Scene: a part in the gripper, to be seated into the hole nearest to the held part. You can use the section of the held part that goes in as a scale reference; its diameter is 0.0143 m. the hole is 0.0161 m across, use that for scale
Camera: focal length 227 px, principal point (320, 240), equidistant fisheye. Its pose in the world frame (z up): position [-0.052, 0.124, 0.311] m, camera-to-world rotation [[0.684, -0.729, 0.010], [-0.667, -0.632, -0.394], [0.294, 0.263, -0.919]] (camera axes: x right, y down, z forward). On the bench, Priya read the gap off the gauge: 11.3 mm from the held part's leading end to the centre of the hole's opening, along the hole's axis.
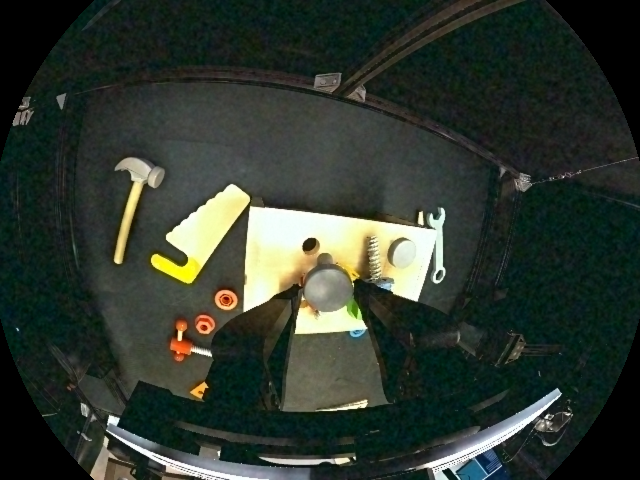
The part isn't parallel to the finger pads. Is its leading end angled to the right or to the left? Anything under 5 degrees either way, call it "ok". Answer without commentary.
ok

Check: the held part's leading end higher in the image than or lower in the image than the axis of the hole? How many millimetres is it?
lower, 10 mm

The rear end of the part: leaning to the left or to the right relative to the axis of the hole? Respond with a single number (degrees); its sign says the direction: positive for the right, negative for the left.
-16

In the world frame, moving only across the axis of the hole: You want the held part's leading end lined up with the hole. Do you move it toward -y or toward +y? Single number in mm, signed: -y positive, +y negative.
-13

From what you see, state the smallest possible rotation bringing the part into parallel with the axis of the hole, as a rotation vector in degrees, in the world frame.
[10, 12, 0]

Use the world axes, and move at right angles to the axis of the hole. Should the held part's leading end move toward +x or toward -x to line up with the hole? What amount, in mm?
0 mm

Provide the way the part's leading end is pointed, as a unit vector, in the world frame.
[0.21, -0.18, -0.96]

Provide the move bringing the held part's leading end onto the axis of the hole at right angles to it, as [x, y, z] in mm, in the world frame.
[0.4, 13.3, 0.0]
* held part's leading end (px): (324, 260)
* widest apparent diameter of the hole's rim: 18 px
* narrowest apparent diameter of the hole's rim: 17 px
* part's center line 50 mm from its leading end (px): (328, 288)
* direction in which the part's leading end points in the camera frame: [-0.02, -0.30, 0.96]
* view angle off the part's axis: 22 degrees
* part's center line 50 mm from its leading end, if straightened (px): (348, 285)
